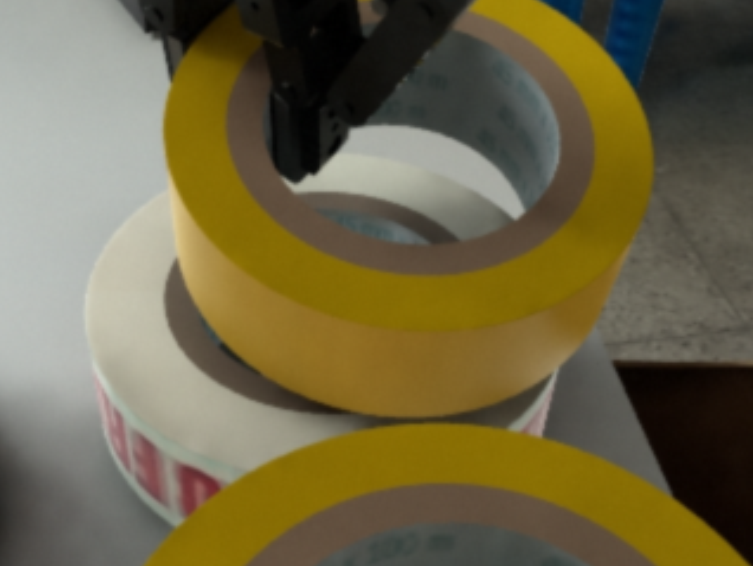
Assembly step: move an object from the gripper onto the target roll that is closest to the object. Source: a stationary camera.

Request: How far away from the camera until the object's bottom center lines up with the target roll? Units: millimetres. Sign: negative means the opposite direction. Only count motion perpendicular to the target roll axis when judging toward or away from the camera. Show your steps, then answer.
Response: Bottom at [397, 224], target roll at [329, 291]
Gap along the axis ≈ 16.0 mm
Pushed straight on, it lands at [394, 265]
Its miss has a component of 29.6 px farther from the camera
Scale that way ≈ 2.23 px/mm
Offset = 29.6 / 2.23 = 13.3 mm
=> -13.3
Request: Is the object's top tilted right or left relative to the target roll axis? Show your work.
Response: Bottom at [397, 224]
30 mm back along its center line: [408, 155]
If it were straight, that would be at [405, 138]
The difference has a component of 3.5 px right
At about 3.68 px/mm, that's 3.5 / 3.68 = 1.0 mm
Its top leans asin(1.0 / 30) = 2° that way, so its bottom points left
=> Right
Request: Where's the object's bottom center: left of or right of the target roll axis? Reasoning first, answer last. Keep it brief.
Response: Bottom at [397, 224], target roll at [329, 291]
Gap along the axis ≈ 16.0 mm
Pushed straight on, it lands at [394, 265]
Its miss has a component of 62.5 px right
Scale that way ≈ 3.36 px/mm
Offset = 62.5 / 3.36 = 18.6 mm
=> Right
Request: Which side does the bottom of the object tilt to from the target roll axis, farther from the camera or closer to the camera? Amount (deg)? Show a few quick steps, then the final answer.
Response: If it were straight, the object would be seen about 51° from end-on
It's seen about 39° from end-on
Its top leans 51 - 39 = 12° closer to the camera, so its bottom points farther from the camera
=> Farther, 12 degrees
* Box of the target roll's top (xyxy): [83, 152, 564, 479]
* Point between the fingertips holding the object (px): [259, 118]
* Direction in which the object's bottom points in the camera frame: [-0.10, 0.54, 0.84]
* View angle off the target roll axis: 48 degrees
